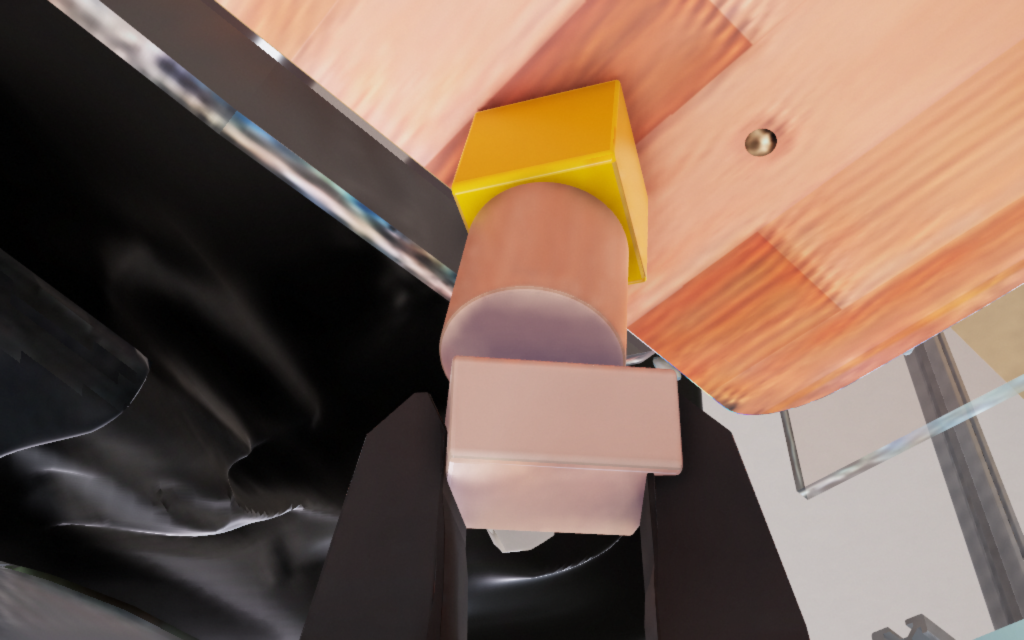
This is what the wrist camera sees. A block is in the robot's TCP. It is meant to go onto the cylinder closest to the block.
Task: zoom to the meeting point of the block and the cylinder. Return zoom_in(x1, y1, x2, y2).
zoom_in(410, 120, 830, 540)
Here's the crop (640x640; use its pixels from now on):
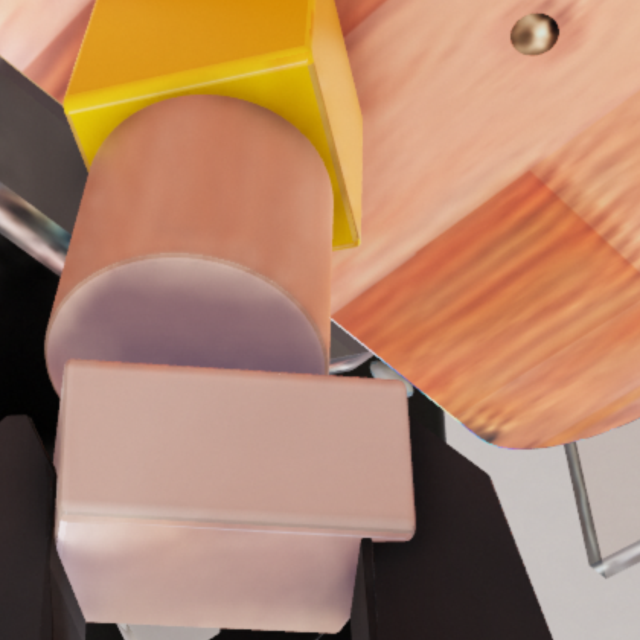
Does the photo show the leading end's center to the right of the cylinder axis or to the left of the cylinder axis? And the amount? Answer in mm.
3.6 mm right
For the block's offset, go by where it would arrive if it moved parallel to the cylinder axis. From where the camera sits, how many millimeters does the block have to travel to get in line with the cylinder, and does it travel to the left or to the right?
3.6 mm, to the left
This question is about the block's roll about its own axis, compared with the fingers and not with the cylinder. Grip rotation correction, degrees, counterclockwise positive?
+11°
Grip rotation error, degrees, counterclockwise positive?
-11°
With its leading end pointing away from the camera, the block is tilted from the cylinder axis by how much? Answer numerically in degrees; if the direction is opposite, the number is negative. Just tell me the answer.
-20
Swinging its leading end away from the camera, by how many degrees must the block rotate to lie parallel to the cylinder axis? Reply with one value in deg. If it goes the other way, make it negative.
20
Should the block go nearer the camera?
No
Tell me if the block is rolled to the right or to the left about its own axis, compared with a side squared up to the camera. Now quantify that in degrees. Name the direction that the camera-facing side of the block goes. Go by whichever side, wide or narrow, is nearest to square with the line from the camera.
8° right
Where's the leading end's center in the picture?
(213, 434)
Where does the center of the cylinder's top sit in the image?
(184, 369)
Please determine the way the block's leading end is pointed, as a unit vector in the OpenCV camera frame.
[0.02, -0.87, 0.50]
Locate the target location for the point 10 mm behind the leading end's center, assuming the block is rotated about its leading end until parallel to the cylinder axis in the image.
(204, 513)
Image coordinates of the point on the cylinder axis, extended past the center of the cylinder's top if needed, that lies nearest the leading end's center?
(175, 435)
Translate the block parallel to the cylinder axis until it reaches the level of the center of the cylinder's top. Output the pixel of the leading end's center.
(220, 368)
